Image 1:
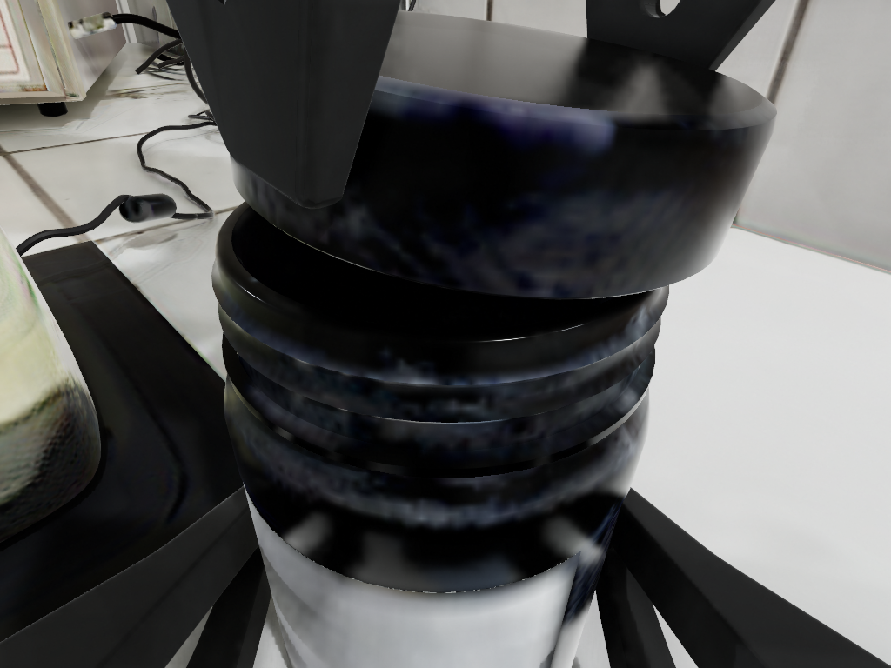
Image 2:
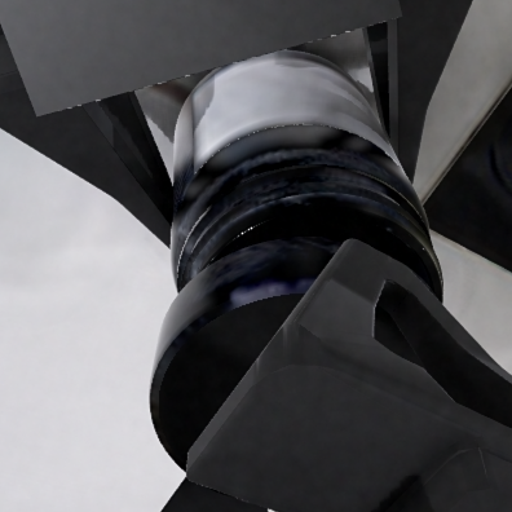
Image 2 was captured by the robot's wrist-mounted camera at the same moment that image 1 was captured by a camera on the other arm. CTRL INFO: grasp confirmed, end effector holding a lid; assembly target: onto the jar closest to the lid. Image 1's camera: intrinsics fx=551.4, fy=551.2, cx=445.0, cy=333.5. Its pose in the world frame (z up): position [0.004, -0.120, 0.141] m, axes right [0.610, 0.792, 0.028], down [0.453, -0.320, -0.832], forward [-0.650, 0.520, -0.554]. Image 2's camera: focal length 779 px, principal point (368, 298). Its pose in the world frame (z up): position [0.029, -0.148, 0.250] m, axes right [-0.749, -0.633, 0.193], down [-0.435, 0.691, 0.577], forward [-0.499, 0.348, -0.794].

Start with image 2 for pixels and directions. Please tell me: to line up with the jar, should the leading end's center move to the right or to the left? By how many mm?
4.5 mm right
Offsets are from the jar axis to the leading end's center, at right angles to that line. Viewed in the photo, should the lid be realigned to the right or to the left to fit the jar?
Right
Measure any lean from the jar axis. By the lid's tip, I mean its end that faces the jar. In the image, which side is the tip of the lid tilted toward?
Right
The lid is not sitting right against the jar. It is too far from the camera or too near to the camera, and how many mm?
Too far from the camera, by 7.2 mm.
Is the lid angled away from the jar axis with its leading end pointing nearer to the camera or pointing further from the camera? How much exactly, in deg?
1° further
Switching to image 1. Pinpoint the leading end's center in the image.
(479, 179)
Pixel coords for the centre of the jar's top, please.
(441, 220)
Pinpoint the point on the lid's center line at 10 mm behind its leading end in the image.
(491, 104)
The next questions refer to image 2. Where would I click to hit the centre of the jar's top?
(319, 320)
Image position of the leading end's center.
(306, 359)
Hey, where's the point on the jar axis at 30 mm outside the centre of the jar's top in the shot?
(341, 414)
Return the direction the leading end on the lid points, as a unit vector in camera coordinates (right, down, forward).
[-0.09, -0.58, 0.81]
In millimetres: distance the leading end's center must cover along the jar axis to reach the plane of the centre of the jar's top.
3.5 mm
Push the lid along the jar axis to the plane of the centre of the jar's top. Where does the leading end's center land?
(304, 349)
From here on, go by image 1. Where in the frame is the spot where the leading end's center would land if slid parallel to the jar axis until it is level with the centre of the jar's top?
(477, 202)
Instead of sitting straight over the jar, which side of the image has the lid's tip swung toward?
Left
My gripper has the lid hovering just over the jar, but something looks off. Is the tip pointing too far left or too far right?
Too far left.
